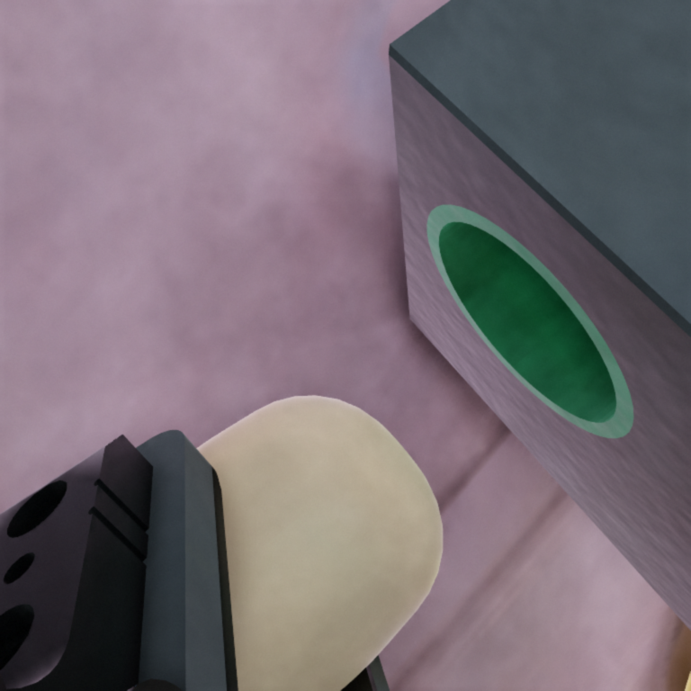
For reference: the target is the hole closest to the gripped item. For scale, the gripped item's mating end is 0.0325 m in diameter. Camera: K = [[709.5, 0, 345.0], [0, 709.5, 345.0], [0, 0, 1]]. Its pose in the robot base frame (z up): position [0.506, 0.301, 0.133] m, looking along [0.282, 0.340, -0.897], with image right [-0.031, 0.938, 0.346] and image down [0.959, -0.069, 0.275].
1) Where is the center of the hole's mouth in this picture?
(520, 324)

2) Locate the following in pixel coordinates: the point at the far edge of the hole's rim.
(494, 347)

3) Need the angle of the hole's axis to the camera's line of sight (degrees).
71.6

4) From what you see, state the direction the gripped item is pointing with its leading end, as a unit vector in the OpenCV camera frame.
[0.77, -0.62, 0.14]

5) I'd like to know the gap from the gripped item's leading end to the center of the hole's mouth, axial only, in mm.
24

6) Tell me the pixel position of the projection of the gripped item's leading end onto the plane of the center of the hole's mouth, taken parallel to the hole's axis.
(538, 339)

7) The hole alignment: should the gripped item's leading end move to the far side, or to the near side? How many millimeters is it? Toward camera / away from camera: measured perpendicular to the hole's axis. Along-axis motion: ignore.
2 mm to the far side

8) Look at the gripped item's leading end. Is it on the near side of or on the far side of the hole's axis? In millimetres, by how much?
2 mm to the near side

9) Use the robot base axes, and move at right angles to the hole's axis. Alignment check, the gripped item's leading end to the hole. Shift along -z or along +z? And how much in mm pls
3 mm -z

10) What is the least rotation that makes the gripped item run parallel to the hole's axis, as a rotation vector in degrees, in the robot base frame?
[1, 1, 0]

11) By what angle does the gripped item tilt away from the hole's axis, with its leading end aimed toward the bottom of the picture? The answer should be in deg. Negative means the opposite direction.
-1.1

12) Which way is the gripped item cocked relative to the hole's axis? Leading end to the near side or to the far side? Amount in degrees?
1.1 degrees to the far side
